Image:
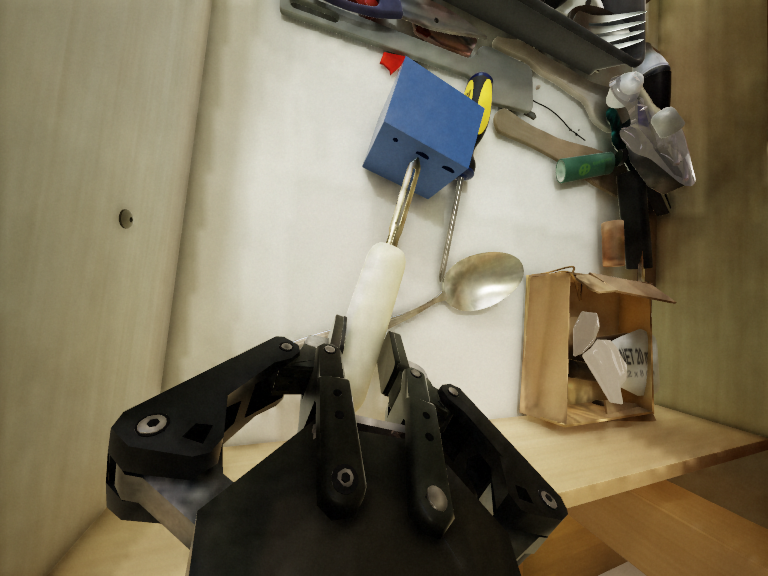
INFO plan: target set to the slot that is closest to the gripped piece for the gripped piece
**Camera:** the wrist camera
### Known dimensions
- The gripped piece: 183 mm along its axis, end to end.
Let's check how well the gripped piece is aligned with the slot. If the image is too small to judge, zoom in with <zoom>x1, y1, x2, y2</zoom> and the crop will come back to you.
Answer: <zoom>380, 110, 480, 210</zoom>
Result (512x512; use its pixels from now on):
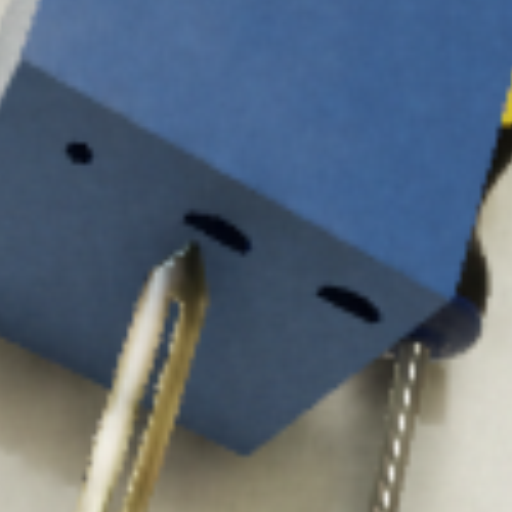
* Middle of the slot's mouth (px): (220, 230)
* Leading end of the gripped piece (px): (195, 243)
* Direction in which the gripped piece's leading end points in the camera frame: [0.30, -0.95, 0.13]
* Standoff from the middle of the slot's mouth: 2 mm
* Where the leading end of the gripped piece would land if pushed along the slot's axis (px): (198, 231)
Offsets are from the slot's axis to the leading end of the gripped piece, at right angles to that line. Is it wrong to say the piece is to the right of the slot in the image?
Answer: Yes
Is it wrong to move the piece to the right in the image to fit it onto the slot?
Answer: No
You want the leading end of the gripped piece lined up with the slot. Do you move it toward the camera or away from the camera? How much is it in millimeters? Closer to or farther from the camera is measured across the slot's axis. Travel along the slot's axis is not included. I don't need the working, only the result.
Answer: Toward, 1 mm
